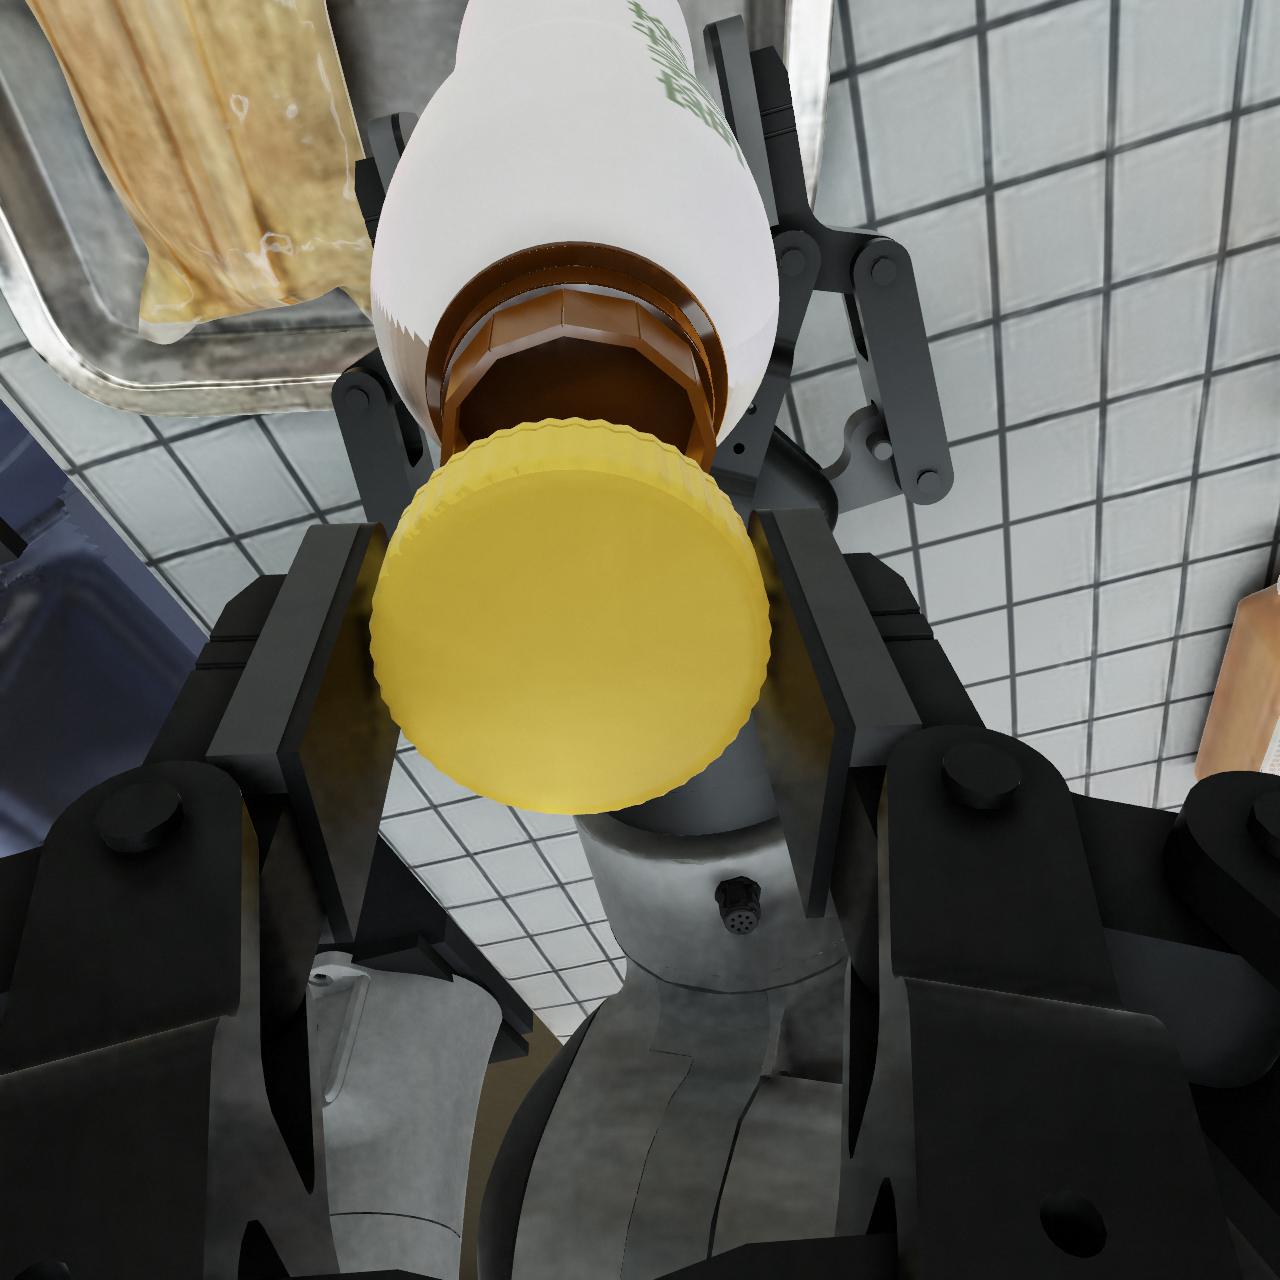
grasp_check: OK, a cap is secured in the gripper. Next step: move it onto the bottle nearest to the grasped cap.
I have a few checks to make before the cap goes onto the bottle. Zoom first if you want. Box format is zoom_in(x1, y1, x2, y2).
zoom_in(190, 180, 870, 860)
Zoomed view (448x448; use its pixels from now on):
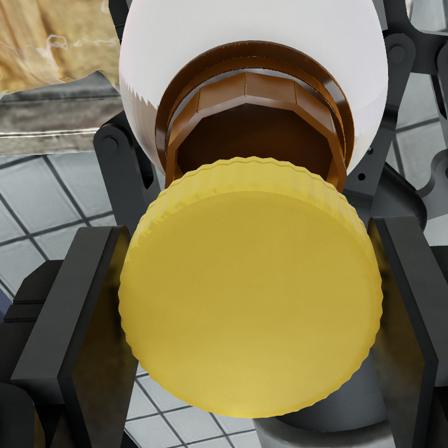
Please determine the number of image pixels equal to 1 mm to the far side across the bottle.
4.6
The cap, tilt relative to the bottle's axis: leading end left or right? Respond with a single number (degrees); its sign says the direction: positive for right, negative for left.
0
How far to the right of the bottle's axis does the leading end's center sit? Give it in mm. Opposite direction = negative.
-0.5
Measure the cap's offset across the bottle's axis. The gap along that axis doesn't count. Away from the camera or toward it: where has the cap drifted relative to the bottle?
Away from it
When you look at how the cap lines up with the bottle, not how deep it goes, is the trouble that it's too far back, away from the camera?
Yes
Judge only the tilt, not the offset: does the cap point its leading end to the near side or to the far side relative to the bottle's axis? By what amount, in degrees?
16° to the far side
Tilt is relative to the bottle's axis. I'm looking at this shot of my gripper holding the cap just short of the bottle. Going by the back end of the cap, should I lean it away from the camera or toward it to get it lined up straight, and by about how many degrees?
Away from the camera, 16°
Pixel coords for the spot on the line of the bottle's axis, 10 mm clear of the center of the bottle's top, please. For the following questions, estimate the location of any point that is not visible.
[255, 213]
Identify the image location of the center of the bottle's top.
[255, 182]
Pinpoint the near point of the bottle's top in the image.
[256, 95]
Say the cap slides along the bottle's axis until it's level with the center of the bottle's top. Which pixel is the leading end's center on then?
[252, 197]
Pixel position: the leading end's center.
[252, 276]
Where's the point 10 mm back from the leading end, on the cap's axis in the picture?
[252, 304]
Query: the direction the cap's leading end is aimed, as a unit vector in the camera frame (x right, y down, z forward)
[-0.06, -0.45, 0.89]
